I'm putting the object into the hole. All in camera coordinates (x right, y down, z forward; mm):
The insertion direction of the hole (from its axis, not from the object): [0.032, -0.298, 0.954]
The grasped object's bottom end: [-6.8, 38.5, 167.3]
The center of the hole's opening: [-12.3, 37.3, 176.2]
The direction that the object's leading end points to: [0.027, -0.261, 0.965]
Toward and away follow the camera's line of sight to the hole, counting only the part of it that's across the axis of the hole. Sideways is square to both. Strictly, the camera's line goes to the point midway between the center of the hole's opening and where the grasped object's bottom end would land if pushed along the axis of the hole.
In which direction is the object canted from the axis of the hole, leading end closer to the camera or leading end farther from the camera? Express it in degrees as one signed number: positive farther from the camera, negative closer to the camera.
2

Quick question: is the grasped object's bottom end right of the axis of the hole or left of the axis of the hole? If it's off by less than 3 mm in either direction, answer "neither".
Right

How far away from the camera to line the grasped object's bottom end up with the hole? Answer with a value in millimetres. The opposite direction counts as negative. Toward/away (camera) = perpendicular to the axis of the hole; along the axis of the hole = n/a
2.5
